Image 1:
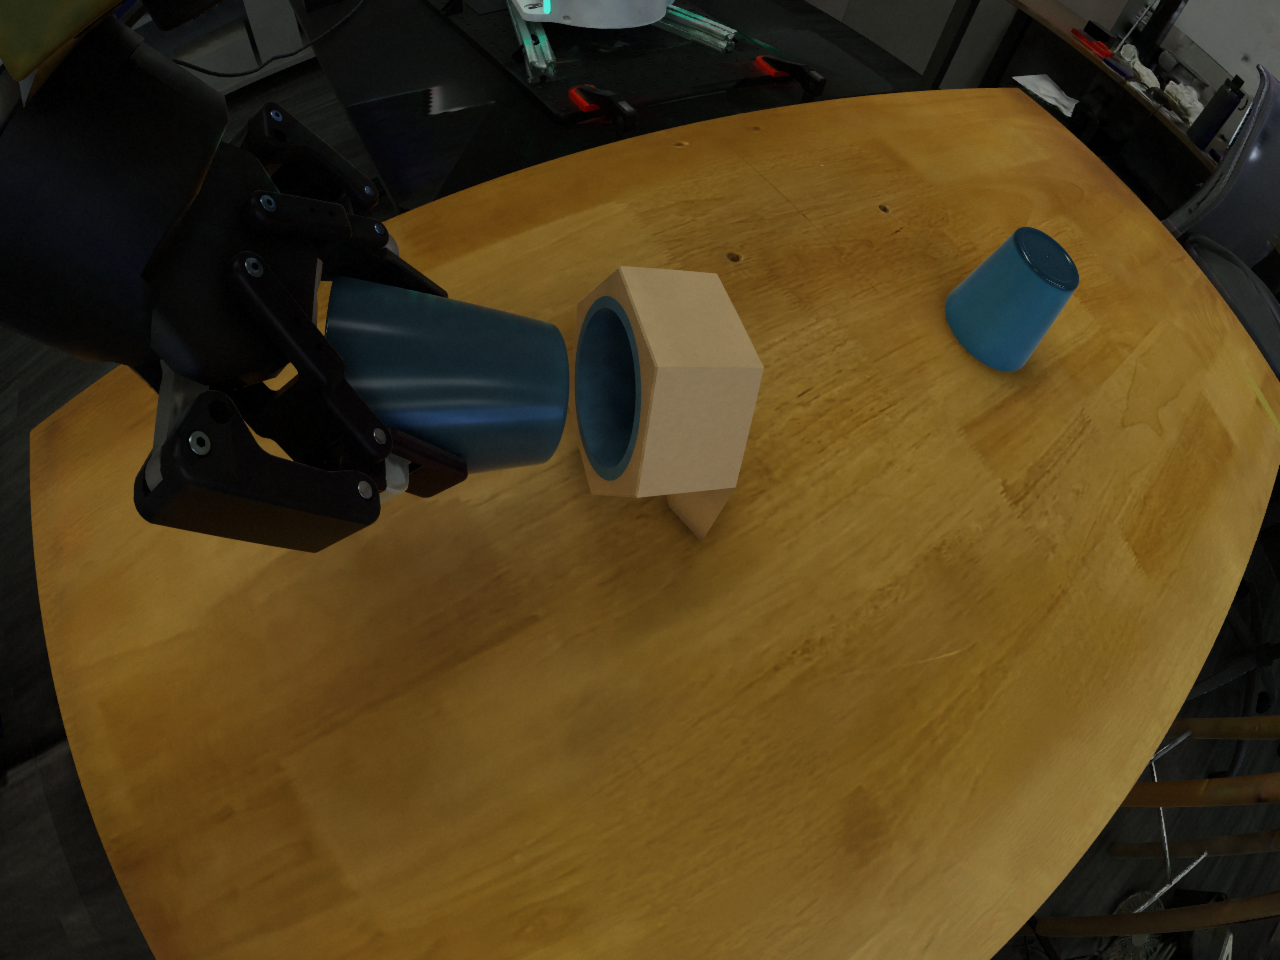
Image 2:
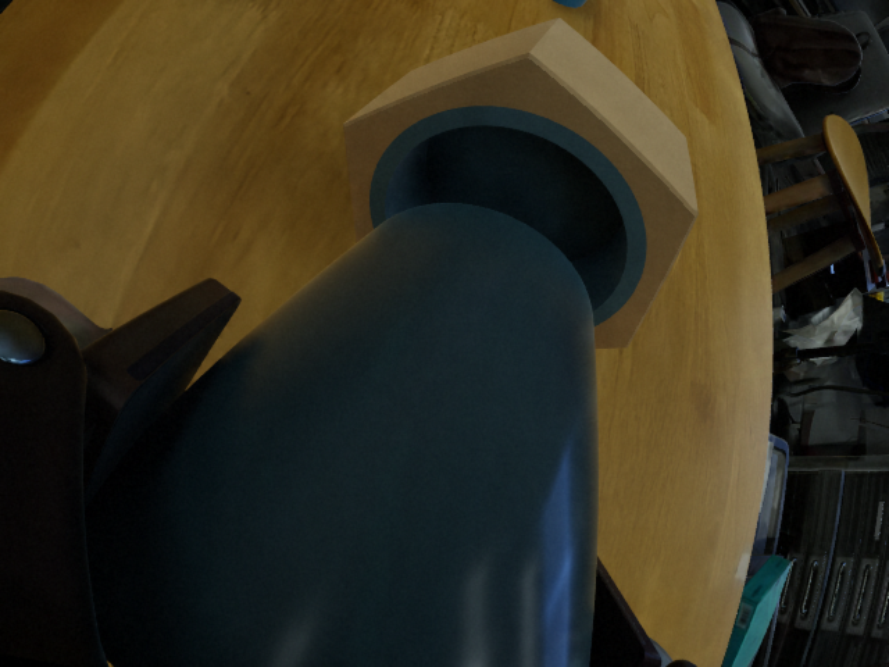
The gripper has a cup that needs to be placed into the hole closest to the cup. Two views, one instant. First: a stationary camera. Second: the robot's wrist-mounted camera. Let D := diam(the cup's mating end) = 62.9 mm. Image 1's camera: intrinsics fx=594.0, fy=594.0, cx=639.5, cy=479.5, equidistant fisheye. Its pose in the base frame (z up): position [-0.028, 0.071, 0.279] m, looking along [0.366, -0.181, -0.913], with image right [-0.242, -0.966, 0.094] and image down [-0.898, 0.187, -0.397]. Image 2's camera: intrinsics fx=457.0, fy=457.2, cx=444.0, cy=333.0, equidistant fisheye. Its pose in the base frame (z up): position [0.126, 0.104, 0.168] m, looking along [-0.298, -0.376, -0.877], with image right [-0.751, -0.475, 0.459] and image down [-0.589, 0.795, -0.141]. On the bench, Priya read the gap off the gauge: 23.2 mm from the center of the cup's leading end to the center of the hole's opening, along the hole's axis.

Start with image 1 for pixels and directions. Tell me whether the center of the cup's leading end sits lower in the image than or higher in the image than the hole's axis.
Lower

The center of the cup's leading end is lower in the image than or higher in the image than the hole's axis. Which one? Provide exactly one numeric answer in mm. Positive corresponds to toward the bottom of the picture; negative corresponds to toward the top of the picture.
1.2

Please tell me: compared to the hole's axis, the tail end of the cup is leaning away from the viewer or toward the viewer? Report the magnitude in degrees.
3 deg toward

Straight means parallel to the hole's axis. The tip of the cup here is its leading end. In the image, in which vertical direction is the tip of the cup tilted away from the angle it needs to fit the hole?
Down

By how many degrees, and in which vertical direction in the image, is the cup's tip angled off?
5° down
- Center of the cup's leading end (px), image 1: [546, 393]
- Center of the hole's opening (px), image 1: [603, 388]
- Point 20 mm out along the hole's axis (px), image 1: [554, 390]
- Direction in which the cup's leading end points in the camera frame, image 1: [0.89, 0.00, 0.46]
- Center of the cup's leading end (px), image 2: [470, 309]
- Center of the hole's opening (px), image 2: [499, 242]
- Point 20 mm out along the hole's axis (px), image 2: [476, 295]
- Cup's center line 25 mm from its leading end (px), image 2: [432, 393]
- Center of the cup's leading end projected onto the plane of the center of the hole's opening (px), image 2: [498, 245]
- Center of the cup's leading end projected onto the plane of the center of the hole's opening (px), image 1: [602, 391]
